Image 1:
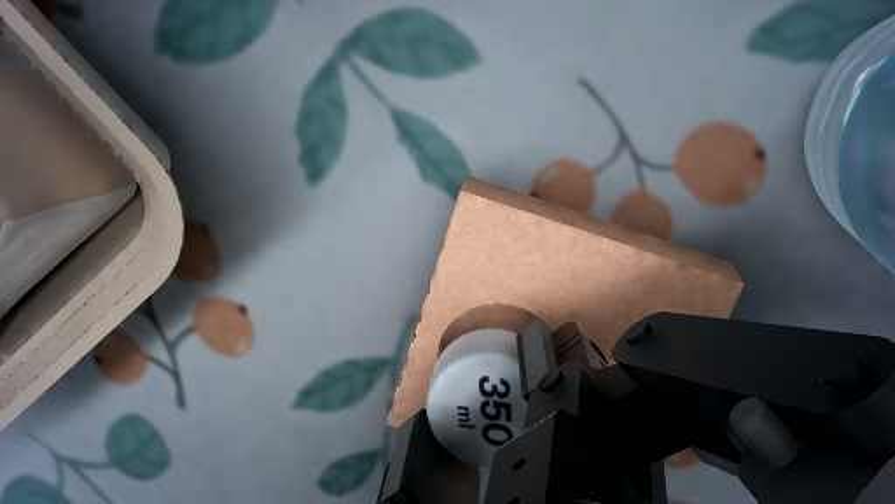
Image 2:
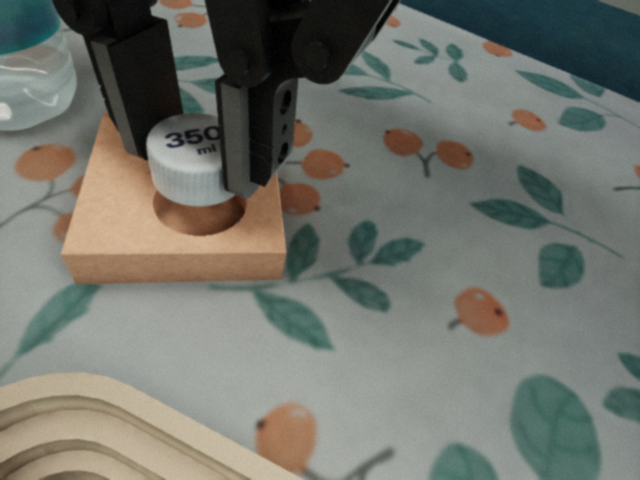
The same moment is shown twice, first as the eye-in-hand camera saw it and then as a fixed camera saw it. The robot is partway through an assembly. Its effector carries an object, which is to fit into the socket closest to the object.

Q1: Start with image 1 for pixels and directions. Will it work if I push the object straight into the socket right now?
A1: Yes. It's lined up and straight, so guide it straight in.
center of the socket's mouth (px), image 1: (499, 361)
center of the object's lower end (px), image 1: (493, 384)
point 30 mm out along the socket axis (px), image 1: (490, 419)
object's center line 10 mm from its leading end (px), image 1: (491, 404)
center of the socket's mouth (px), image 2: (201, 200)
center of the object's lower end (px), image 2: (200, 175)
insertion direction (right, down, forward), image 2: [-0.18, 0.62, 0.76]
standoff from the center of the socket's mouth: 13 mm
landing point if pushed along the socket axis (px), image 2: (201, 201)
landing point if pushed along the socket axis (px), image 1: (496, 361)
